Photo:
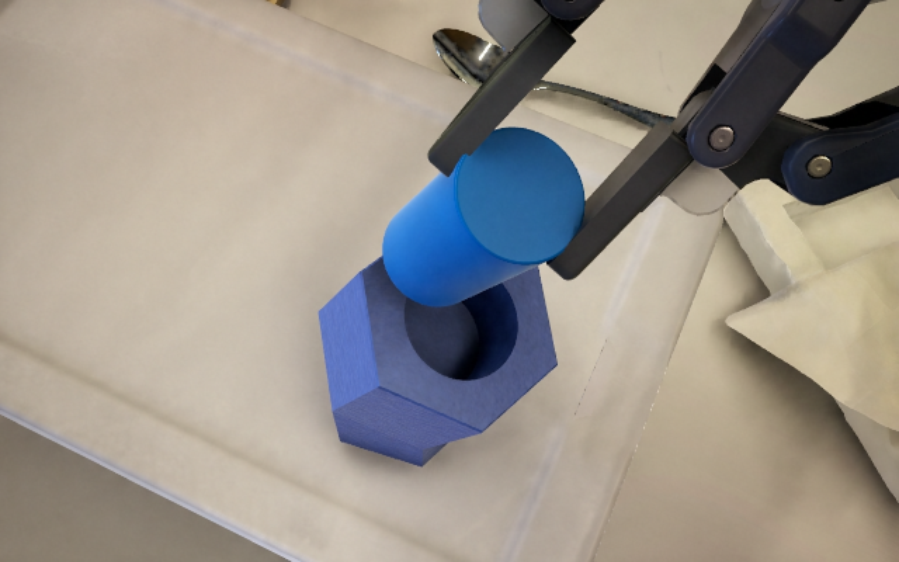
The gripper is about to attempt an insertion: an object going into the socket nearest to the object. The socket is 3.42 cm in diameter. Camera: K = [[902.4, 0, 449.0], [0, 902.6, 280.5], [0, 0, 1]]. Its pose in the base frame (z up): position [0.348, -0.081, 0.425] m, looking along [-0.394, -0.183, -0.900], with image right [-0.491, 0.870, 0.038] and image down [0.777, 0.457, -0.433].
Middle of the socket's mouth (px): (462, 319)
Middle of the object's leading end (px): (435, 252)
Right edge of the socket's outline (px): (518, 324)
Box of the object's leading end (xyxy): [381, 199, 486, 307]
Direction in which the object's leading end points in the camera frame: [-0.32, 0.17, 0.93]
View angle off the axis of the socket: 26.3 degrees
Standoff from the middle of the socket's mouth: 11.3 mm
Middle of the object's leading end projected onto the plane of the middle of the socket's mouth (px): (420, 264)
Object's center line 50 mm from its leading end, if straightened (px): (516, 186)
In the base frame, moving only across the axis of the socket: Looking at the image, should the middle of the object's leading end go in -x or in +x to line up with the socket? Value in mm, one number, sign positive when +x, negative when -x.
+6.0
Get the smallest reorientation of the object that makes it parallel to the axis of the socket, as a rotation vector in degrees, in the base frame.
[0, -6, 2]
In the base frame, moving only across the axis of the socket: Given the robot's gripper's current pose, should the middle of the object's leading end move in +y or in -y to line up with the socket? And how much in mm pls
+y, 17.0 mm
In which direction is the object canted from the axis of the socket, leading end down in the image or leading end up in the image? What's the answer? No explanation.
Up
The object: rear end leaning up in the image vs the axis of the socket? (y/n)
No
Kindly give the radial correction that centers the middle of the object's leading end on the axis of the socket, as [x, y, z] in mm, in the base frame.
[6.0, 17.0, -6.5]
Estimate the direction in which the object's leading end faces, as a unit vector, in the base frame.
[-0.08, -0.37, -0.93]
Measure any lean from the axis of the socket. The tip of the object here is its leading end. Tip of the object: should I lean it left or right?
Left.
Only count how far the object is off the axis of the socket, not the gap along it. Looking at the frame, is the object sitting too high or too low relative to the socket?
Too high
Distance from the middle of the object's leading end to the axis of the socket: 19.2 mm
